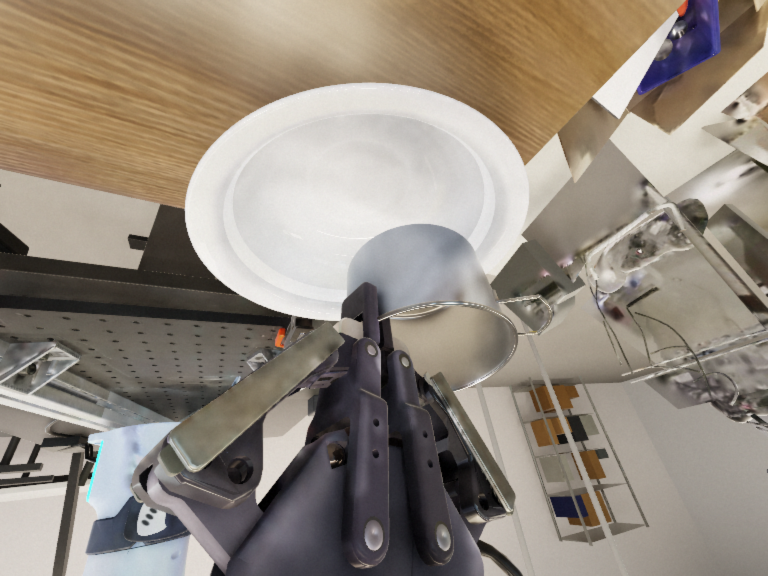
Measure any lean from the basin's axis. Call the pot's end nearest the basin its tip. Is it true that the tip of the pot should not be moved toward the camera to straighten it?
No
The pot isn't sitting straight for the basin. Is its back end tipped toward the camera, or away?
Toward
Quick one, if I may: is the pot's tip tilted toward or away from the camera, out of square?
Away
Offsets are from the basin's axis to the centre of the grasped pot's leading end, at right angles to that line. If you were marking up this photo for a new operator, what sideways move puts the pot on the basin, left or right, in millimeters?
Left, 30.0 mm
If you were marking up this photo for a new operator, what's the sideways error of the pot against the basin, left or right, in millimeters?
Right, 30.0 mm
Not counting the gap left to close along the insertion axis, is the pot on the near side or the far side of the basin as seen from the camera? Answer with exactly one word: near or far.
far
